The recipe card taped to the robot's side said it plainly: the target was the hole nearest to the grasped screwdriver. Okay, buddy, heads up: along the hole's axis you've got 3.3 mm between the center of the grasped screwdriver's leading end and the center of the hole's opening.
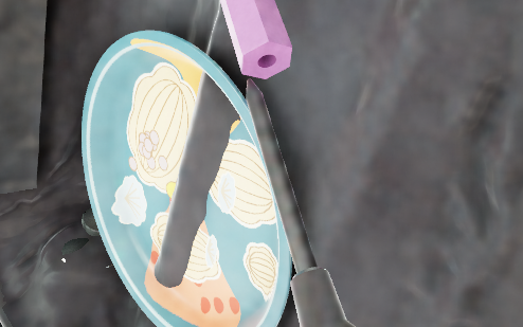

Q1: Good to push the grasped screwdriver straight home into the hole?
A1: Not yet. Tilt the grasped screwdriver's tail end 4° away from the camera, pivoting on its leading end. Move the grasped screwdriver 7.2 mm right and 2.3 mm towards the camera. Then guide it straight in.
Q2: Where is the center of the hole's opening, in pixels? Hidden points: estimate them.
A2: x=267, y=61
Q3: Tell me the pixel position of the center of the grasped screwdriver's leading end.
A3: x=249, y=80
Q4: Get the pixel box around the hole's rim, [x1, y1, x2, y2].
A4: [257, 54, 276, 67]
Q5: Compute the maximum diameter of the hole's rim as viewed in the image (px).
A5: 19 px
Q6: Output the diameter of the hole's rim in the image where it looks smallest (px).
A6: 12 px
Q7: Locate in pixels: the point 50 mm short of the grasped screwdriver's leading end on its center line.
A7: x=291, y=217
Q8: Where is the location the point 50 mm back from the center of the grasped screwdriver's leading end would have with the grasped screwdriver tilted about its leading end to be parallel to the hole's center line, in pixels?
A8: x=293, y=223
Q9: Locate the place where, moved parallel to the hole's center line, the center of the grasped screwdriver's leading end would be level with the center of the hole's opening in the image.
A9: x=246, y=72
